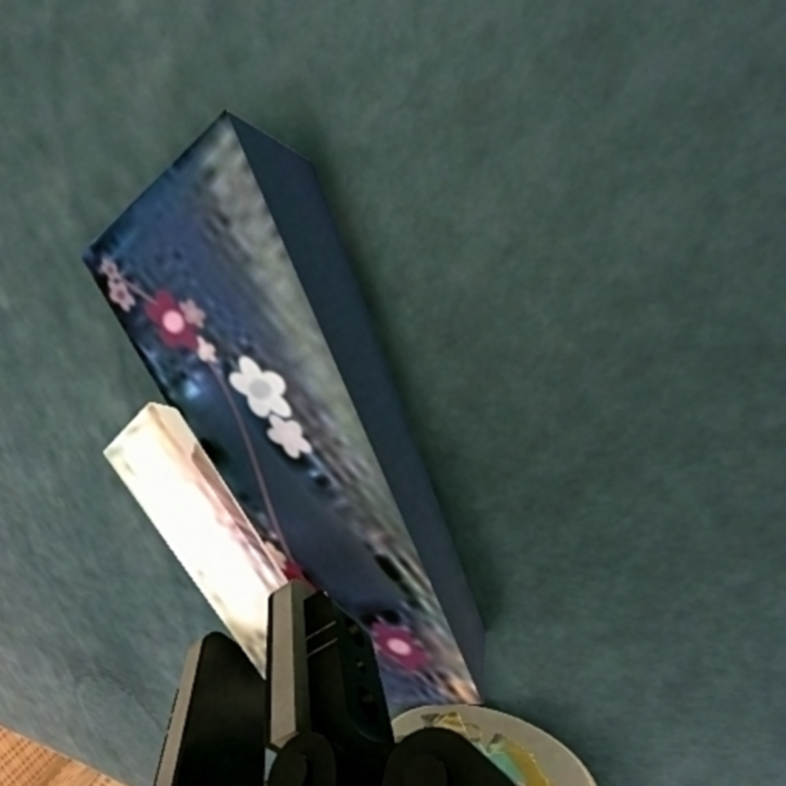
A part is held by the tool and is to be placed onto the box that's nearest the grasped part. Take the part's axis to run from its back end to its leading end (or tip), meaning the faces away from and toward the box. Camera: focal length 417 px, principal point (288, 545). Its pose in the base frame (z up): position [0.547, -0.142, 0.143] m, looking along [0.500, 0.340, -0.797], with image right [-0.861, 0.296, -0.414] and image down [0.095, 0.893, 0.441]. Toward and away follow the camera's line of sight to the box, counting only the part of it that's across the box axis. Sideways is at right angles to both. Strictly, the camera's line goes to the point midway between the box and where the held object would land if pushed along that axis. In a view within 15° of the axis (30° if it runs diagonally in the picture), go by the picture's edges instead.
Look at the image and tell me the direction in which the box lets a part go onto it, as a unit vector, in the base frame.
[0.00, 0.00, -1.00]
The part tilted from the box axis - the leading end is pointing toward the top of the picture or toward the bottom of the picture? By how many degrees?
7° down
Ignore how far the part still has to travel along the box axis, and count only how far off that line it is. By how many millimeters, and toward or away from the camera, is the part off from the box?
11.4 mm away from the camera.
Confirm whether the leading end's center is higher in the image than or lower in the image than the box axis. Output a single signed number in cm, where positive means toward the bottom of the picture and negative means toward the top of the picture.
0.31
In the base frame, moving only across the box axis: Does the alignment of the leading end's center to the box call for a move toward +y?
no
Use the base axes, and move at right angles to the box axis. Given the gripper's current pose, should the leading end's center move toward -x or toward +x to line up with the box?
-x
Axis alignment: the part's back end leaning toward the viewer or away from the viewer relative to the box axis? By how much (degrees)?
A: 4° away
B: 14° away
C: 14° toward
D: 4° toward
C
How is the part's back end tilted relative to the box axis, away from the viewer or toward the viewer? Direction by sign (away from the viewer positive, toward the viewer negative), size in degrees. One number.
-14
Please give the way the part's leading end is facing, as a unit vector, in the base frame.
[0.16, 0.21, -0.96]
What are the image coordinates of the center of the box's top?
(290, 488)
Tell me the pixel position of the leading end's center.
(230, 554)
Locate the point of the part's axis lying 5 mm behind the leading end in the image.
(221, 558)
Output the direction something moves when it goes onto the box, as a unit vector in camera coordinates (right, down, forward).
[0.41, -0.44, 0.80]
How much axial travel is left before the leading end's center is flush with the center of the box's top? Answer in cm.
2.48 cm
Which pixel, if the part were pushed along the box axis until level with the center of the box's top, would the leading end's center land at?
(272, 517)
